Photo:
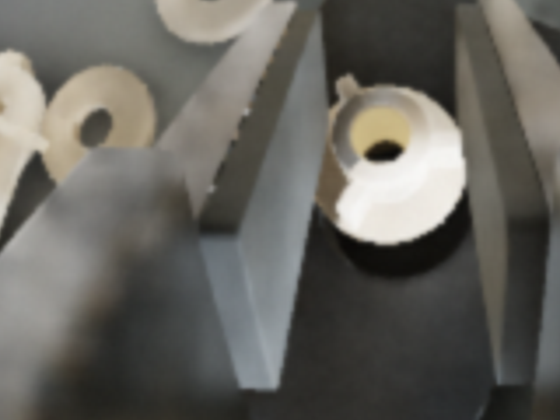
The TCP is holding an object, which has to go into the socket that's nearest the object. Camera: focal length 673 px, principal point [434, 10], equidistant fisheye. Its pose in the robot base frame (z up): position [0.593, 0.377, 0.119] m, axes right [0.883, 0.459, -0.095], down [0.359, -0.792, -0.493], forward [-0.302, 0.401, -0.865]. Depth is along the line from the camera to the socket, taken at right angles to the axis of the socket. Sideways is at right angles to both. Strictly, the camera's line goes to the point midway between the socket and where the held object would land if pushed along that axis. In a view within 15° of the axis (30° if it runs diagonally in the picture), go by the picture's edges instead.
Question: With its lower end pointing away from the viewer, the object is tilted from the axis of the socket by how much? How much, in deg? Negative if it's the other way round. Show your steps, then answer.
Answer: If it were straight, the object would be seen about 19° from end-on
It's seen about 12° from end-on
Its upper end leans 19 - 12 = 7° toward the viewer, so its lower end points away from the viewer
So: 7

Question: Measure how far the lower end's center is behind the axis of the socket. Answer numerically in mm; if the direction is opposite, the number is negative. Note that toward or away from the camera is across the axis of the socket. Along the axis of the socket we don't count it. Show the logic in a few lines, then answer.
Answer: Lower end at [386, 165], socket at [394, 200]
Gap along the axis ≈ 4.1 mm
Pushed straight in, it lands at [390, 172]
Its miss has a component of 25.8 px away from the viewer
Scale that way ≈ 6.13 px/mm
Offset = 25.8 / 6.13 = 4.2 mm
So: 4.2

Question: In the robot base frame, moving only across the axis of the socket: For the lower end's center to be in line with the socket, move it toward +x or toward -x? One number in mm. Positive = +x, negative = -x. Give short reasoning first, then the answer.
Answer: Move to the right ≈ -1.7 mm, along [0.52, 0.85, 0.00]
Move away from the viewer ≈ -4.2 mm, along [-0.85, 0.52, 0.00]
x: -1.7 × 0.52 + -4.2 × -0.85 = 2.7 mm
So: 2.7

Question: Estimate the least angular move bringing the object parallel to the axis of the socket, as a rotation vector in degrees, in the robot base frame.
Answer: [-1, -8, 0]

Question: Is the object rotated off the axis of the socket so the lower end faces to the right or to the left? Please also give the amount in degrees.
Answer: left, 4°

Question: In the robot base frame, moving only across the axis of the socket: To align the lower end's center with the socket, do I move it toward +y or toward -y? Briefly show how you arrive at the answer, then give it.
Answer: Move to the right ≈ -1.7 mm, along [0.52, 0.85, 0.00]
Move away from the viewer ≈ -4.2 mm, along [-0.85, 0.52, 0.00]
y: -1.7 × 0.85 + -4.2 × 0.52 = -3.6 mm
So: -y
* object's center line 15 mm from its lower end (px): [381, 140]
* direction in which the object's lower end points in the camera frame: [-0.03, 0.43, 0.90]
